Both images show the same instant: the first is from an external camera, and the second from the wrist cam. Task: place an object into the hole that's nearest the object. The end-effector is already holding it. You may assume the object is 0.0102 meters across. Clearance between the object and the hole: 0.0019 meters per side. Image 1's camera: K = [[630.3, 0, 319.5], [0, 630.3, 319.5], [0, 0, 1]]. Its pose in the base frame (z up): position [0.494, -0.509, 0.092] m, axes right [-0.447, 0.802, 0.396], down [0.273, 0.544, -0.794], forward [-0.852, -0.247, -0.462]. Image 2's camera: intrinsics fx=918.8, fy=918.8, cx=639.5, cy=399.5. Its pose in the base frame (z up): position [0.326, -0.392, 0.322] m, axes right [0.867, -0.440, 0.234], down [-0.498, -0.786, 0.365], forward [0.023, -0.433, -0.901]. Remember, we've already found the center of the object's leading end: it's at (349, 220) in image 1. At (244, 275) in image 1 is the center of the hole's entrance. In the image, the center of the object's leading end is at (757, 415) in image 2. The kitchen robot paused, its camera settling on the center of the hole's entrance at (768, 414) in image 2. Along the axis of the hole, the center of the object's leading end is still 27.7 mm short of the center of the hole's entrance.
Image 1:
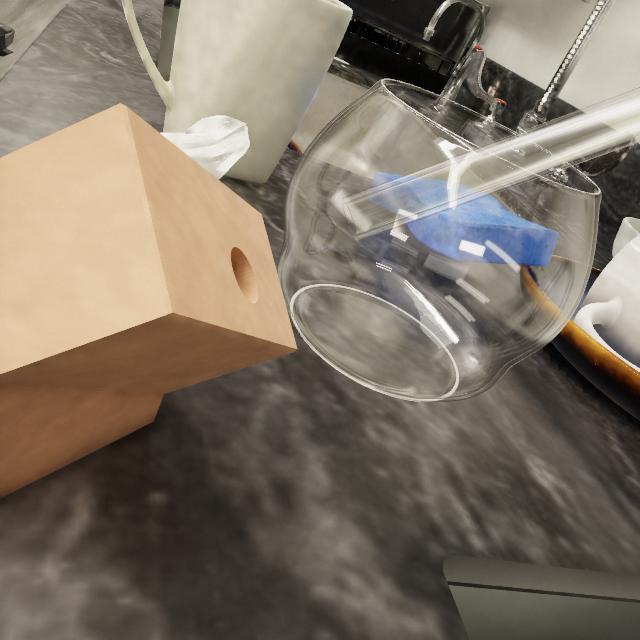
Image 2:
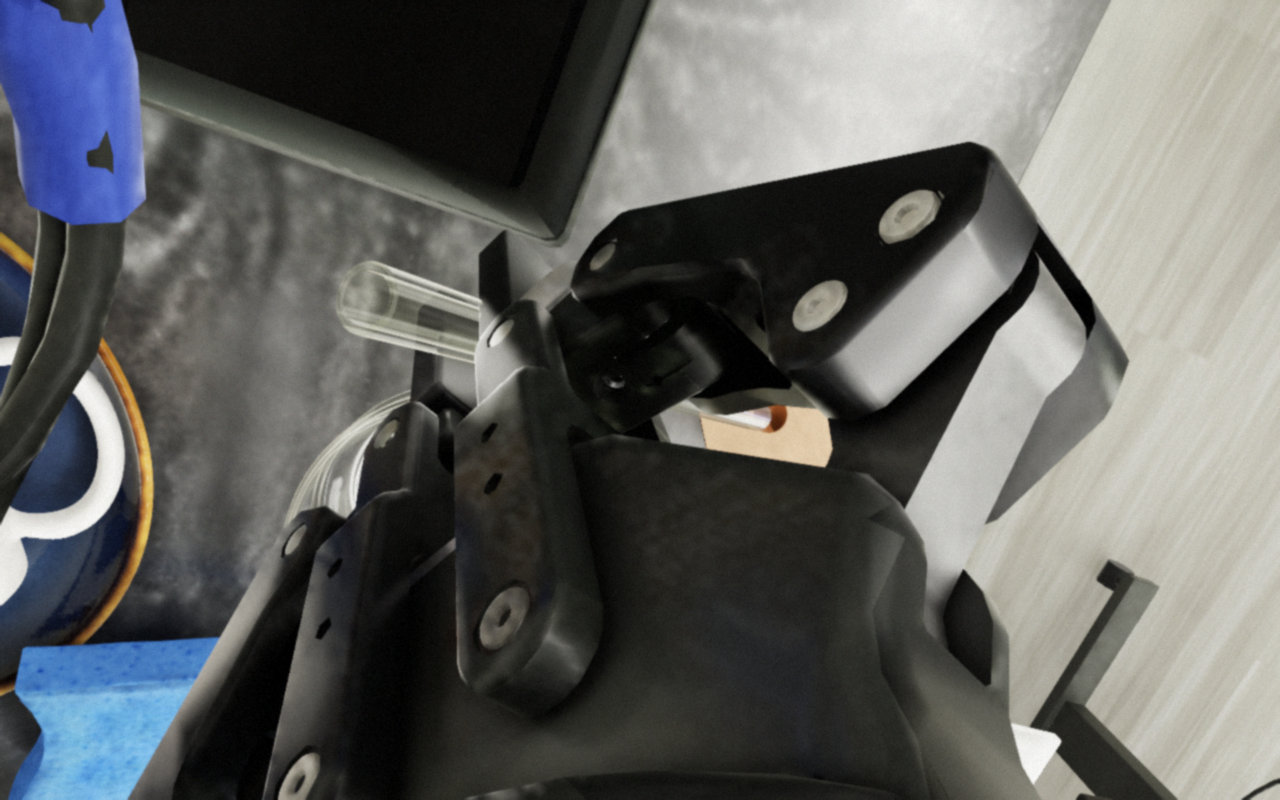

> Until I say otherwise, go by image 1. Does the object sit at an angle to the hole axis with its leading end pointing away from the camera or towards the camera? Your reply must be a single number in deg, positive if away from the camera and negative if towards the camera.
0
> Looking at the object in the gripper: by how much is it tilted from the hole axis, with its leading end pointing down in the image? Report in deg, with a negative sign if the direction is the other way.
0
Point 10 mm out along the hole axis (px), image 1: (283, 261)
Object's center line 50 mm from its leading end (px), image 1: (579, 136)
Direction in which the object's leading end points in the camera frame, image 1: [-0.92, 0.30, 0.23]
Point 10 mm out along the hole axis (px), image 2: (762, 412)
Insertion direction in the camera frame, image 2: [0.37, 0.09, 0.93]
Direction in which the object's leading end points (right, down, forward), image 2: [0.37, 0.09, 0.93]
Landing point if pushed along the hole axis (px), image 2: (775, 421)
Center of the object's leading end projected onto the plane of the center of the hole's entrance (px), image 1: (238, 261)
